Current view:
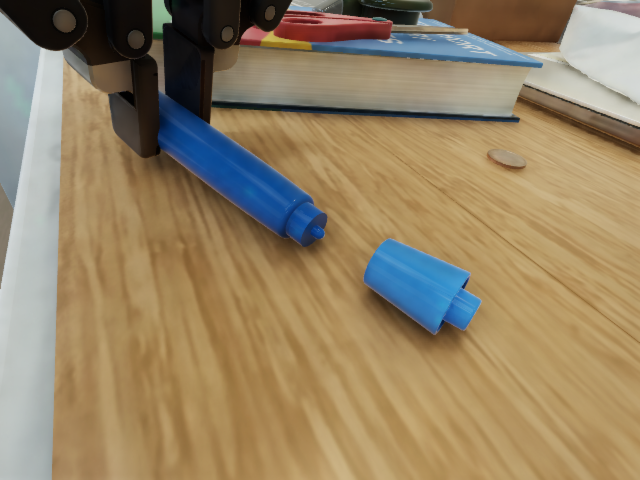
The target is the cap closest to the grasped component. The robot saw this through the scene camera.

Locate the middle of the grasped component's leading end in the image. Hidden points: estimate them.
[323, 236]

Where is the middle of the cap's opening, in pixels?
[377, 261]

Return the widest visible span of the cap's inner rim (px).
47 px

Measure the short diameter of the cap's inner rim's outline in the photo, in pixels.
13 px

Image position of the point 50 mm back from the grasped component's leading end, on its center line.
[217, 160]

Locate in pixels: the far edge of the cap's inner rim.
[383, 264]

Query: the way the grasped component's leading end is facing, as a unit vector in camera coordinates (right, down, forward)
[0.75, 0.55, -0.37]

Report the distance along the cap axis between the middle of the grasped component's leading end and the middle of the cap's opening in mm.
19.3 mm

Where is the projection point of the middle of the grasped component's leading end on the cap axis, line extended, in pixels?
[322, 229]

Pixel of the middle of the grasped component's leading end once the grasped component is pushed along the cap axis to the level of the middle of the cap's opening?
[377, 268]

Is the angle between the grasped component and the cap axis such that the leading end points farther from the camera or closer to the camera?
farther

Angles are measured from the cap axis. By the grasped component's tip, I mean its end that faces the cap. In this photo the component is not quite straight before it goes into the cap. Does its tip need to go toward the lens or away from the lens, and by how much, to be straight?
Toward the lens, 3°

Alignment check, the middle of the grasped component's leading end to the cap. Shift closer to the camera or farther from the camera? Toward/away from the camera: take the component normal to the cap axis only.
closer

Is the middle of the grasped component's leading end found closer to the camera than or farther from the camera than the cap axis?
farther

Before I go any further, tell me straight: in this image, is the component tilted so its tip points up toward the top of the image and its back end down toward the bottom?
No

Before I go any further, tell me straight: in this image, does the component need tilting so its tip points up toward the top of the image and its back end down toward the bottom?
Yes

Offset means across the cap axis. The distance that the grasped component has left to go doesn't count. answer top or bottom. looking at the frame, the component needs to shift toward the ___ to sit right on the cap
top
